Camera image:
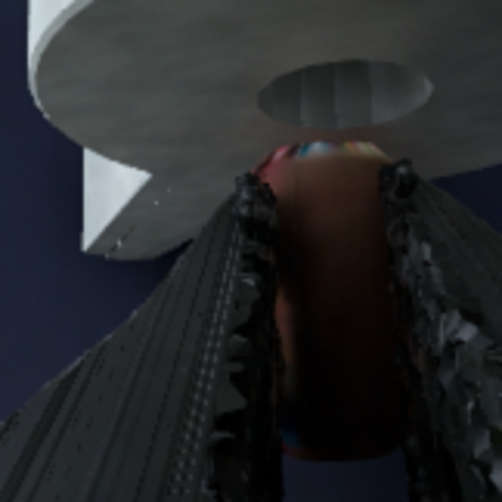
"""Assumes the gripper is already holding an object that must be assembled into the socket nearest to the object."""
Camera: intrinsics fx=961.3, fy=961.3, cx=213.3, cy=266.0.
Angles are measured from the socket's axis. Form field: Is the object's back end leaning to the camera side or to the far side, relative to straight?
The back end leans 11° to the far side.
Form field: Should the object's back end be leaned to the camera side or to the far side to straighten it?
The back end should be leaned 11° to the camera side.
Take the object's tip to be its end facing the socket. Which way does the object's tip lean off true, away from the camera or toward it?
Toward
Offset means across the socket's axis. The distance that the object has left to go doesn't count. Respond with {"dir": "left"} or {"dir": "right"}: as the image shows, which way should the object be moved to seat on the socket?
{"dir": "right"}
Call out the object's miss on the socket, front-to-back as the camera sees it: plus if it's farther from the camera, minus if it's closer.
+8.8 mm
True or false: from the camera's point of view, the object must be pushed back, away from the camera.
False
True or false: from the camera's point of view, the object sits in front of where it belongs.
False
